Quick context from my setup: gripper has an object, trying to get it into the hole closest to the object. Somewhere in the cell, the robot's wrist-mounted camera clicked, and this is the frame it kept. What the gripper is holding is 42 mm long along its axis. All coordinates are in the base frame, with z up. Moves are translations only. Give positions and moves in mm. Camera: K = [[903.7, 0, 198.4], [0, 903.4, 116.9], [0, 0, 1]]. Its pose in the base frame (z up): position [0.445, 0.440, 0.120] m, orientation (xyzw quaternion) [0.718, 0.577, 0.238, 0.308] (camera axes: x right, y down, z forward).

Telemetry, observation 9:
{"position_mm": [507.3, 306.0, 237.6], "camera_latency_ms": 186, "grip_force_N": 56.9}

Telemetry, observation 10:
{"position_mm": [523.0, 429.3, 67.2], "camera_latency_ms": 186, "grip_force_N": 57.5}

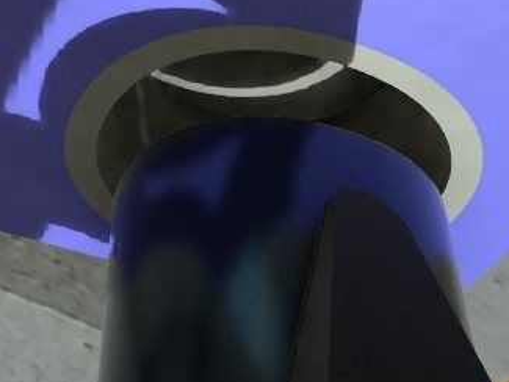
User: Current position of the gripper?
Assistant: [523.0, 429.3, 67.2]
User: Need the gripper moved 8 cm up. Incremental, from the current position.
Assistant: [0.0, 0.0, 80.0]
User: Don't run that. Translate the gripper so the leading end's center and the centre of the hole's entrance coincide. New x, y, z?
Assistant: [521.2, 429.2, 61.4]
